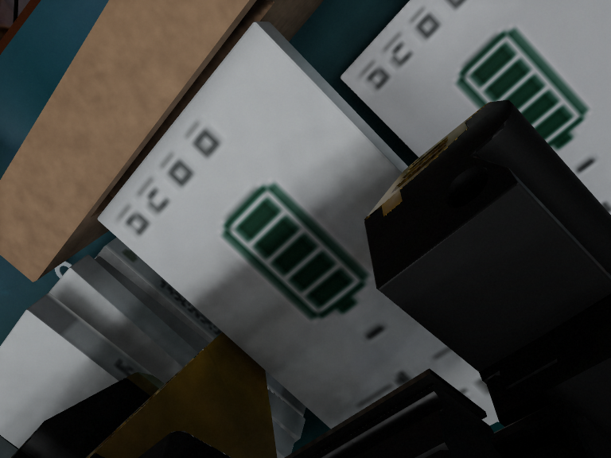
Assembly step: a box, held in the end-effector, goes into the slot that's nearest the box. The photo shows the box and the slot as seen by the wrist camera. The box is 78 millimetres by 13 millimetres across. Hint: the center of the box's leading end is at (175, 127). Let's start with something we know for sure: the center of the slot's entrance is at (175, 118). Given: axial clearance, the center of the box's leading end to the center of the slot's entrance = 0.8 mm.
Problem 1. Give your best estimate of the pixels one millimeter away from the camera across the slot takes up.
0.8
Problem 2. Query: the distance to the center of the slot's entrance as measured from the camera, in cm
14.0 cm
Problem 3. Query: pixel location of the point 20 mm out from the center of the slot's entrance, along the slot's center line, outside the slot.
(228, 168)
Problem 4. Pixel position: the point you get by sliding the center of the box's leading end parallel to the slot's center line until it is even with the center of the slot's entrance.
(173, 125)
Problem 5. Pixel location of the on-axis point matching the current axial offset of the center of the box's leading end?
(177, 120)
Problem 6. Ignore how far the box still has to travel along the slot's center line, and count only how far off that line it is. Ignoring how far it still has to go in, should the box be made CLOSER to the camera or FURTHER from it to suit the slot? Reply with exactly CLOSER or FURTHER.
CLOSER
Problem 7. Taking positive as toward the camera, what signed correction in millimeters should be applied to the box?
+4.4 mm
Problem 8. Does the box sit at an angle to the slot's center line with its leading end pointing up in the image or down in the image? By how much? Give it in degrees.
0°
